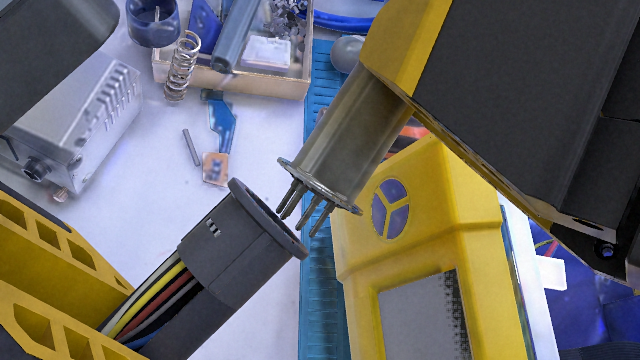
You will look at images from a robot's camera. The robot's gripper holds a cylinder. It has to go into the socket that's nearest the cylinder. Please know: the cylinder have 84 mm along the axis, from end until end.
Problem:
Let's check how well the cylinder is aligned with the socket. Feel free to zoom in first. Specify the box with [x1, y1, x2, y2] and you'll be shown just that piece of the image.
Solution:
[160, 70, 450, 360]
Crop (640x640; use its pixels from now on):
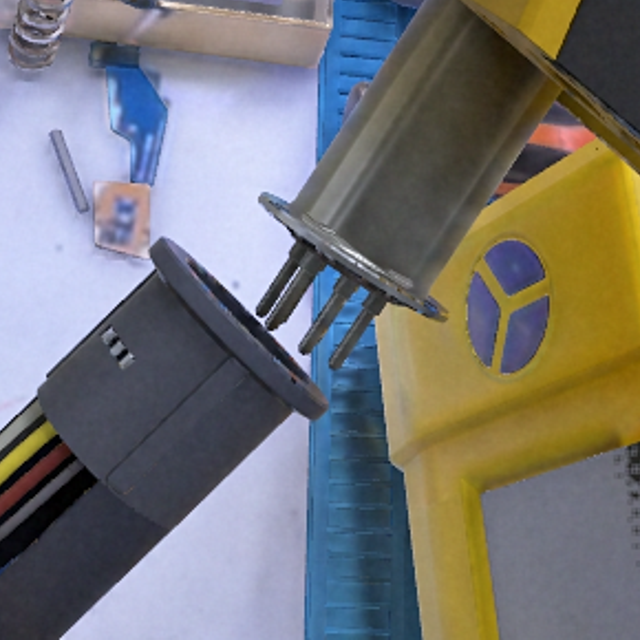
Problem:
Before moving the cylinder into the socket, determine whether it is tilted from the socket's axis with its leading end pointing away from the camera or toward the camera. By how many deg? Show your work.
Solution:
If it were straight, the cylinder would be seen about 87° from end-on
It's seen about 81° from end-on
Its back end leans 87 - 81 = 6° toward the camera, so its leading end points away from the camera
=> Away, 6°
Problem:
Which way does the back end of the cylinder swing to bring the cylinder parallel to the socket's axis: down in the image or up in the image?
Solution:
Down
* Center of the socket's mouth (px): (247, 320)
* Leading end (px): (297, 342)
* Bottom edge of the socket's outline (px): (306, 382)
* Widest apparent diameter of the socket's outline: 168 px
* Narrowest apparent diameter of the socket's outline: 11 px
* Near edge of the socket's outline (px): (241, 323)
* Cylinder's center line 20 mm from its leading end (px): (382, 212)
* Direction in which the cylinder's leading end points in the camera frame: [-0.55, 0.83, 0.06]
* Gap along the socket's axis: 2.4 mm
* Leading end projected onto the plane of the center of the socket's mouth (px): (284, 355)
